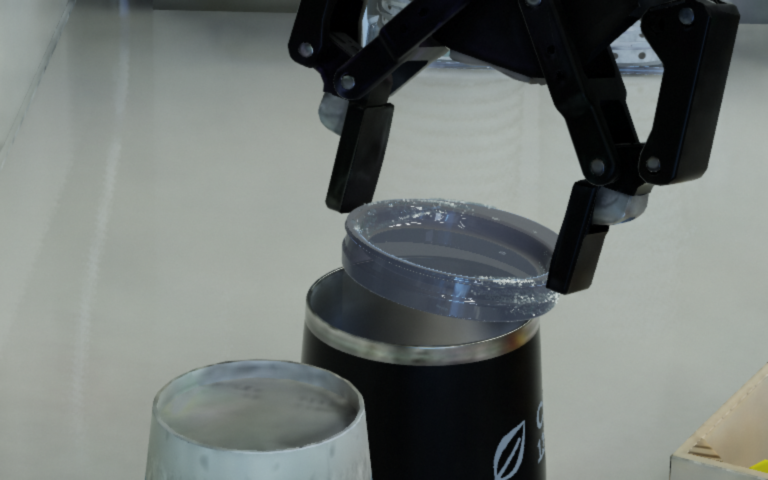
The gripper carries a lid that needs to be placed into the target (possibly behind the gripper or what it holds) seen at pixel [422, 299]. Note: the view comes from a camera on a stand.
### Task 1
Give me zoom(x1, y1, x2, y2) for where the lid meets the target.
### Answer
zoom(260, 30, 710, 480)
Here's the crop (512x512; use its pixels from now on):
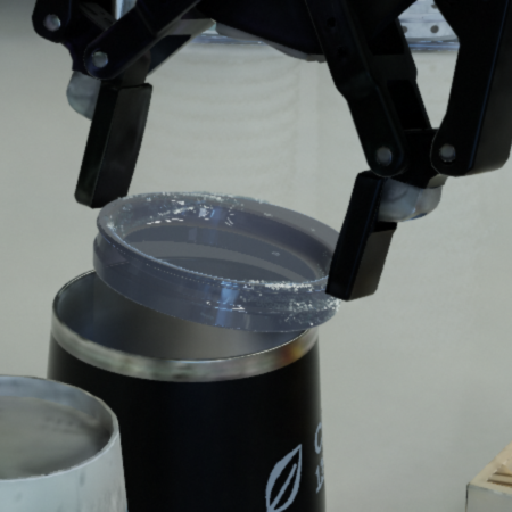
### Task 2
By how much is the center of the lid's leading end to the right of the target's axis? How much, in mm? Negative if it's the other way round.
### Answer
9
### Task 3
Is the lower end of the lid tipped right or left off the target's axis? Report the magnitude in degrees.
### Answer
left, 9°
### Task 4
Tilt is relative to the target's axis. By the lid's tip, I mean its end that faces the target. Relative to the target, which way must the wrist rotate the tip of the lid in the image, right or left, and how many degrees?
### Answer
Right, 9 degrees
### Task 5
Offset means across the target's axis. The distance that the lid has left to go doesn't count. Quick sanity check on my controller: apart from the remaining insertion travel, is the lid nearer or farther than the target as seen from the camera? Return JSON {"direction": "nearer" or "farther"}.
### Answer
{"direction": "nearer"}
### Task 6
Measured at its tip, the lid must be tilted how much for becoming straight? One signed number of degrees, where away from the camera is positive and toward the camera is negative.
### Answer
+3°
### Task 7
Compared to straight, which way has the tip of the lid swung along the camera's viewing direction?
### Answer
Toward the camera
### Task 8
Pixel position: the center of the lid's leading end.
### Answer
(215, 286)
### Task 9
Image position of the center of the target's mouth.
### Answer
(185, 306)
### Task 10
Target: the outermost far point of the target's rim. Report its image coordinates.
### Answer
(187, 258)
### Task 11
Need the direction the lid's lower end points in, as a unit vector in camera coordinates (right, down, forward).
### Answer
[-0.18, 0.93, 0.32]
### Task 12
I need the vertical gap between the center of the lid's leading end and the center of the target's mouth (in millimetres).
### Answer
9 mm
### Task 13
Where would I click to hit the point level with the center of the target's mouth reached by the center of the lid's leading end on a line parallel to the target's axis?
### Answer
(215, 312)
